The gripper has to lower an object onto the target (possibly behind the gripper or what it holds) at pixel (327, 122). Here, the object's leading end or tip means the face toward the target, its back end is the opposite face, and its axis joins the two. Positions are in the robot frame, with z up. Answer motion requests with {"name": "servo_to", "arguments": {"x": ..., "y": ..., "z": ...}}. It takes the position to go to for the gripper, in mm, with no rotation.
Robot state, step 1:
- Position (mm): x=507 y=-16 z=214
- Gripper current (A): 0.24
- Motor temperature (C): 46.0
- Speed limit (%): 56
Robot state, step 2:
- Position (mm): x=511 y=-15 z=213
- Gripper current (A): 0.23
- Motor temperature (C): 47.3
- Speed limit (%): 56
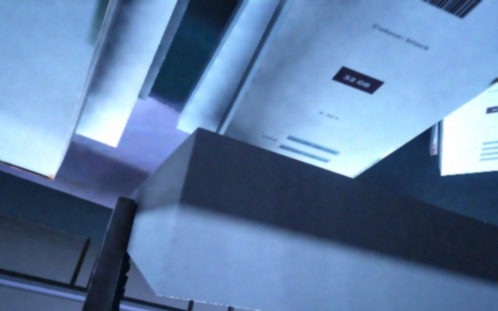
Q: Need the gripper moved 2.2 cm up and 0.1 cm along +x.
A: {"name": "servo_to", "arguments": {"x": 512, "y": -15, "z": 235}}
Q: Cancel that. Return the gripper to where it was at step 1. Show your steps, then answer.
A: Now at x=511 y=-15 z=213
Move by x=-4 y=-1 z=1
x: 511 - 4 = 507
y: -15 - 1 = -16
z: 213 + 1 = 214
Final answer: {"name": "servo_to", "arguments": {"x": 507, "y": -16, "z": 214}}
